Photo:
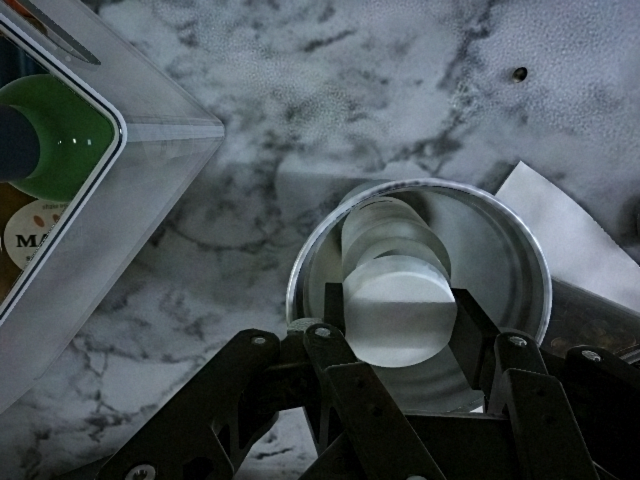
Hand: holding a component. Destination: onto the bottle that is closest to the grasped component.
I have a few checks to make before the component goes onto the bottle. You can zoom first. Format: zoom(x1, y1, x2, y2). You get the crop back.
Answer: zoom(280, 190, 490, 400)
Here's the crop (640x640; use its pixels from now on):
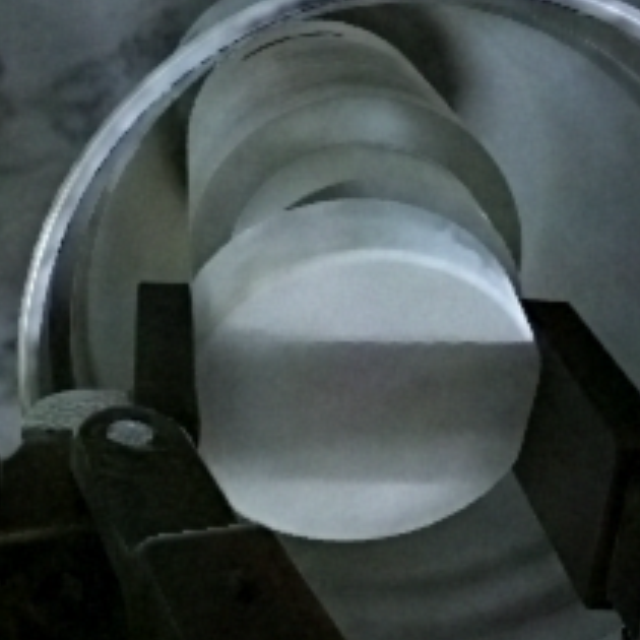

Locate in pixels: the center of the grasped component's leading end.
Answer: [343, 346]

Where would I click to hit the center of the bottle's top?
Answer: [374, 315]

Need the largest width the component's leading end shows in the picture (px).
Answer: 350

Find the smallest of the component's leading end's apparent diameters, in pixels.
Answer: 278

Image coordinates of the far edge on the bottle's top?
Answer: [415, 441]

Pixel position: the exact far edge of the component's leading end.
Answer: [387, 472]

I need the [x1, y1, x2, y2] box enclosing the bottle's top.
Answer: [228, 177, 524, 447]

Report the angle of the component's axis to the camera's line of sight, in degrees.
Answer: 38

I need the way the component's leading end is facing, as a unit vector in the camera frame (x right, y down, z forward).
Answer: [0.01, -0.46, 0.89]

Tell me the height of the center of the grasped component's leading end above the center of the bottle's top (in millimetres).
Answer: 6.0

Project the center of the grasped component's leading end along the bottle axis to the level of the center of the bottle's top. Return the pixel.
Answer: [338, 328]

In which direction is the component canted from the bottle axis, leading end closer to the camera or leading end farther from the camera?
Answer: Closer

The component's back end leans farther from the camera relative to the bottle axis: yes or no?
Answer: Yes

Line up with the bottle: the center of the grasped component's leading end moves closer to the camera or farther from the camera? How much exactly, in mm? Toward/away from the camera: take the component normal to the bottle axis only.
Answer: 0.3 mm closer

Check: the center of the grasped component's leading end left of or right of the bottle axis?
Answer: Left

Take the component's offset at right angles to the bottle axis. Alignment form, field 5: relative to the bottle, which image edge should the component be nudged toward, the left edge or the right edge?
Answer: Right edge
